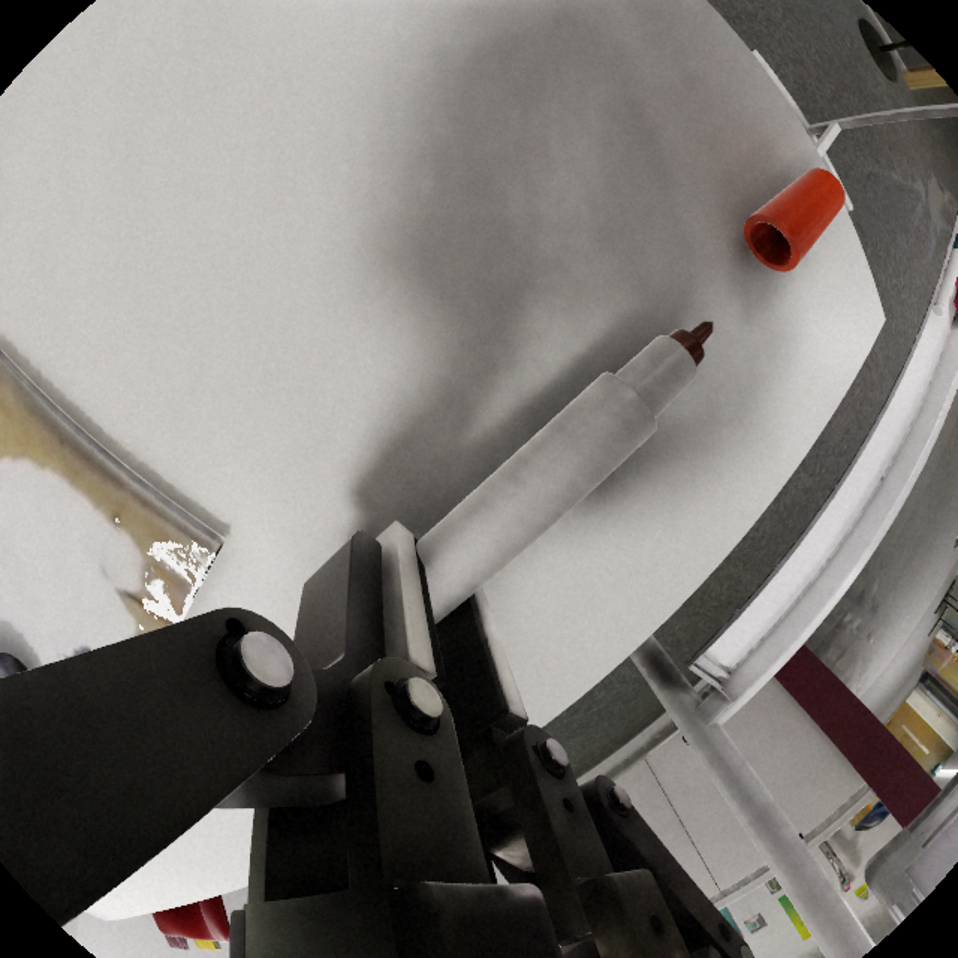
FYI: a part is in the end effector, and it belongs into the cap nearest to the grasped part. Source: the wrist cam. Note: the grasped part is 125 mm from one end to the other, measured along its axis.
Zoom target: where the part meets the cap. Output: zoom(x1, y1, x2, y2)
zoom(600, 170, 880, 450)
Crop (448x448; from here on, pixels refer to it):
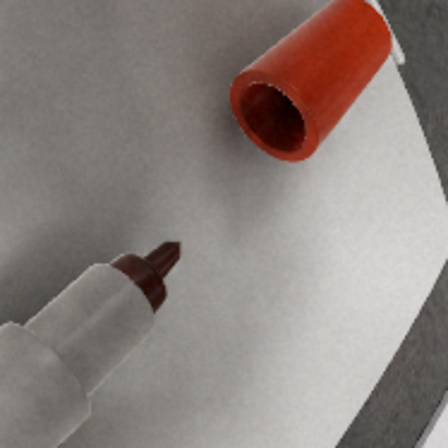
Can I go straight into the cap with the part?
Not yet. Shift the part 3 mm up in the image and 3 mm away from the camera. Then push it straight in.
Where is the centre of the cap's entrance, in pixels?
(271, 118)
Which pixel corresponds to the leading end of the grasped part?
(181, 241)
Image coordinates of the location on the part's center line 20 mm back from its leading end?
(82, 336)
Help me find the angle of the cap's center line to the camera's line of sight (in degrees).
46.4
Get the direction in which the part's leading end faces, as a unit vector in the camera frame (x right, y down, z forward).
[0.73, -0.67, -0.12]
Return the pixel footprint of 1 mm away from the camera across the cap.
4.1
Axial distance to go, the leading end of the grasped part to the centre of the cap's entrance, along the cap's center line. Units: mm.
31 mm
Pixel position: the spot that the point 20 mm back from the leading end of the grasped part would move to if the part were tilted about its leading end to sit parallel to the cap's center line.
(82, 337)
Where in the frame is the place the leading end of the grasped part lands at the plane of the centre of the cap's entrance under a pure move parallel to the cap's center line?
(295, 124)
